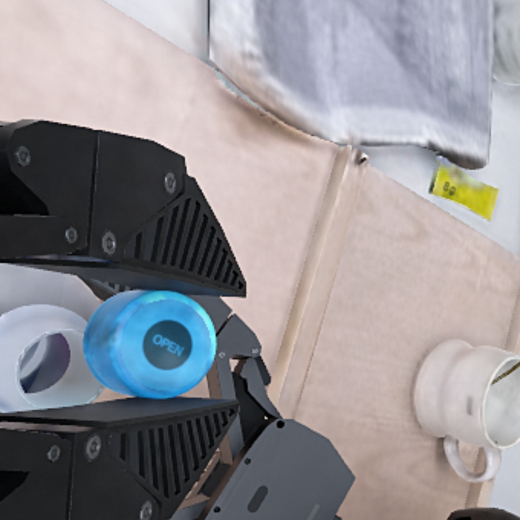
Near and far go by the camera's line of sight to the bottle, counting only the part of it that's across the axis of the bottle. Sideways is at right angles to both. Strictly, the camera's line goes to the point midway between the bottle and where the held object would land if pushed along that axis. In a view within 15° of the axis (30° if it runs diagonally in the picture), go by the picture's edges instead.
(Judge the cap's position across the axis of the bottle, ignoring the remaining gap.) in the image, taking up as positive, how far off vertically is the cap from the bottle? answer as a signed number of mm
+14.0 mm

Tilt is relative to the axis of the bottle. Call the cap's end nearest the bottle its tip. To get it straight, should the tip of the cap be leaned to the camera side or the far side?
Lean it 3° to the camera side.

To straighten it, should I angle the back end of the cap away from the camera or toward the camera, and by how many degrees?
Away from the camera, 3 degrees

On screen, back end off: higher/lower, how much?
Higher, 5°

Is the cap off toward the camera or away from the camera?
away from the camera

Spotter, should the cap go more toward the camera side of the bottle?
Yes

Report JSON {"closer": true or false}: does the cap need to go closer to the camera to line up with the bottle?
{"closer": true}
